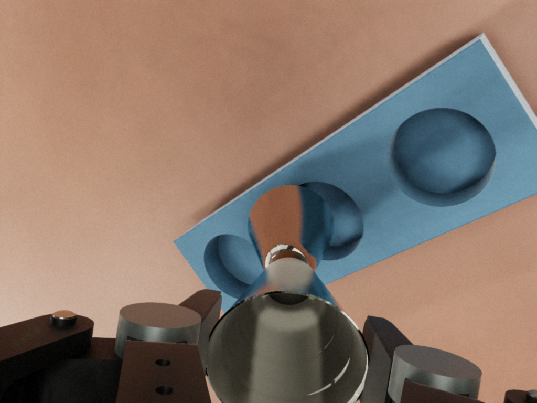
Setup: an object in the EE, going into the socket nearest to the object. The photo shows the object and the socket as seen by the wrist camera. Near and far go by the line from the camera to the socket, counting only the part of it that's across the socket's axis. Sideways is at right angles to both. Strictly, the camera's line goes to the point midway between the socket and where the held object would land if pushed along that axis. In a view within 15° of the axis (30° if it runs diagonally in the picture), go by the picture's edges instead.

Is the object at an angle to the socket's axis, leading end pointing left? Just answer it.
Yes
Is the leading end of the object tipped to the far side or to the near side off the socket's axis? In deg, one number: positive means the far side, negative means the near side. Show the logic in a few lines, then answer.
Leading end at (290, 226)
50 mm back along its center line: (289, 266)
If it were straight, that would be at (246, 274)
The difference has a component of 28.3 px to the near side
At about 1.77 px/mm, that's 28.3 / 1.77 = 16.0 mm
Its tail end leans asin(16.0 / 50) = 19° that way, so its leading end points to the far side
=> +19
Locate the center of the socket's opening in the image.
(320, 222)
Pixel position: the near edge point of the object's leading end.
(315, 192)
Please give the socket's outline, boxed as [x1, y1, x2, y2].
[281, 181, 363, 260]
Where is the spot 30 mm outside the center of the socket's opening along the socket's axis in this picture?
(300, 246)
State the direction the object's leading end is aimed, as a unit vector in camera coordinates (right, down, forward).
[0.06, -0.28, 0.96]
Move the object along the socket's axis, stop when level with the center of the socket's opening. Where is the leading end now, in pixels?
(302, 213)
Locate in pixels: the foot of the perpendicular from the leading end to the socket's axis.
(309, 235)
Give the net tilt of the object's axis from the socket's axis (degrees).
23°
